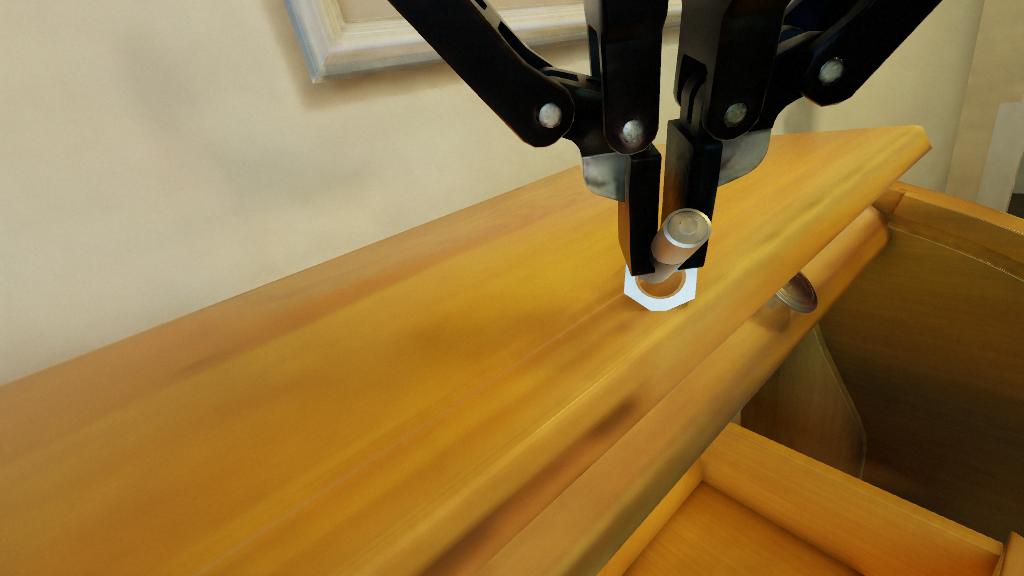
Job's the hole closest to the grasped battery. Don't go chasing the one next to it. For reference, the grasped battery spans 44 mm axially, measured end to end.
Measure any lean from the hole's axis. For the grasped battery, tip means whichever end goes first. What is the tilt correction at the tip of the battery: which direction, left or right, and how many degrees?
Right, 10.0°
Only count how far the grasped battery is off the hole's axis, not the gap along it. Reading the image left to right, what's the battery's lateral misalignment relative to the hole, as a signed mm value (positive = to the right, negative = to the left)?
-2.1 mm
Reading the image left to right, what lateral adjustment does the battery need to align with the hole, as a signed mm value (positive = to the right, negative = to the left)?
+2.1 mm
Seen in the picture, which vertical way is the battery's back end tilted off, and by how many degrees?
Up, 14.9°
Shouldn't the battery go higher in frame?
No
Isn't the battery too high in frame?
Yes
